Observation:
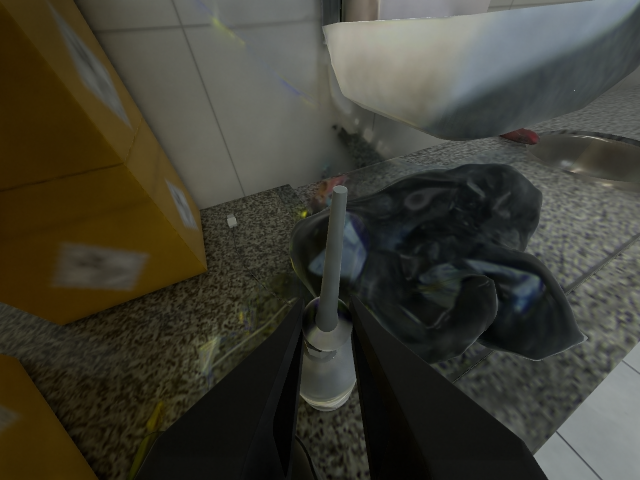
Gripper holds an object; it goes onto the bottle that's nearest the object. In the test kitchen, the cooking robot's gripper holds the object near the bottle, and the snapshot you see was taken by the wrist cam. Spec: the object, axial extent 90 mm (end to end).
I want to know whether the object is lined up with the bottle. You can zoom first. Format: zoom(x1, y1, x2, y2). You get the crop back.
zoom(250, 220, 410, 380)
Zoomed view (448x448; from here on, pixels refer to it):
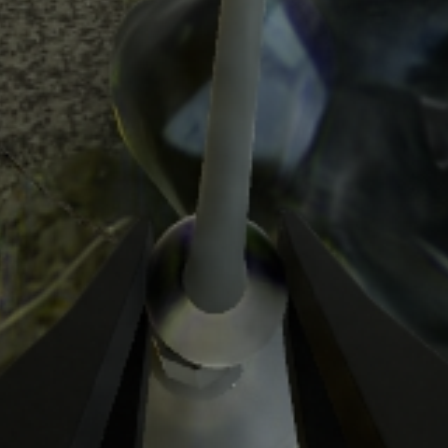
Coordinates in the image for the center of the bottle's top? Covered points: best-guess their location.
(194, 319)
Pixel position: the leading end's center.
(216, 296)
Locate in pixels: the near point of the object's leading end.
(224, 367)
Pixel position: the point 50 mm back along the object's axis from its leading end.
(212, 247)
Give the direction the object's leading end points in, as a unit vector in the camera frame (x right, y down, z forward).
[0.04, 0.49, 0.87]
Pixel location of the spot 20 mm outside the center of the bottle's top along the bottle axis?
(189, 282)
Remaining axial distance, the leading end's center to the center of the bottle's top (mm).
11.5 mm
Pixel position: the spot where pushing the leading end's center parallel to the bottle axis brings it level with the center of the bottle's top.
(217, 317)
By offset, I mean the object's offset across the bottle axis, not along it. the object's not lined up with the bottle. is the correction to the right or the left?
to the left
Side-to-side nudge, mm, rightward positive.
-5.1 mm
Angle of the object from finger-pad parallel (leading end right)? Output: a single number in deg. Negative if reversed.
1
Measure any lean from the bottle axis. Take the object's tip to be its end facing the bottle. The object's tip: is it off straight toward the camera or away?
Away, by 14°.
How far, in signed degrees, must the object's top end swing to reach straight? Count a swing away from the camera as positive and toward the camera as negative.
+14°
